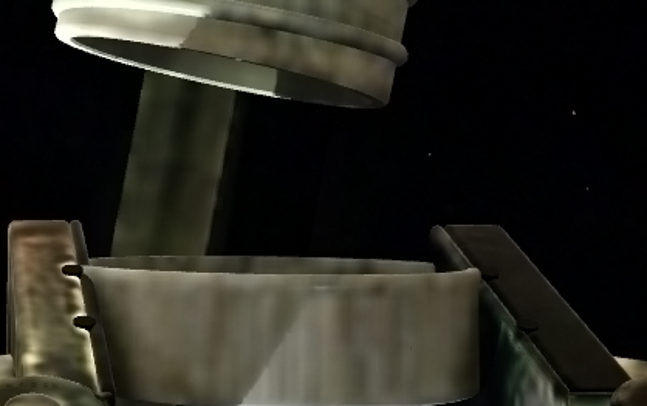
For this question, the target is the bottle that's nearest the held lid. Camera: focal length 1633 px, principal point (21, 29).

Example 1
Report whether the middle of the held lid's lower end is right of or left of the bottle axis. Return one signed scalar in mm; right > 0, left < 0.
9
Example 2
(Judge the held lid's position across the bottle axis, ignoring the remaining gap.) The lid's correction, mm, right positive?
-9 mm
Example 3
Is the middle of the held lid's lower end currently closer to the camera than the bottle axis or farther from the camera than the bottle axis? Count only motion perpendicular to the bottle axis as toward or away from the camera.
Closer
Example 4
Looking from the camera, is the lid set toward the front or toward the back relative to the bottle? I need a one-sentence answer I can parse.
It is set toward the front.
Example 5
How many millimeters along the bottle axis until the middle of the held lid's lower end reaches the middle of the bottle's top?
18 mm
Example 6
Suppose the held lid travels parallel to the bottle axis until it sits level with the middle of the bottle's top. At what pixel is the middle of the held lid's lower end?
(305, 84)
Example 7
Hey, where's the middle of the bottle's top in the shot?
(218, 71)
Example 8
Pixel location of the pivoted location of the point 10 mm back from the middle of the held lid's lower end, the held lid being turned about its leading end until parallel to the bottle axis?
(247, 366)
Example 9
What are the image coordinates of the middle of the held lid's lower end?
(268, 264)
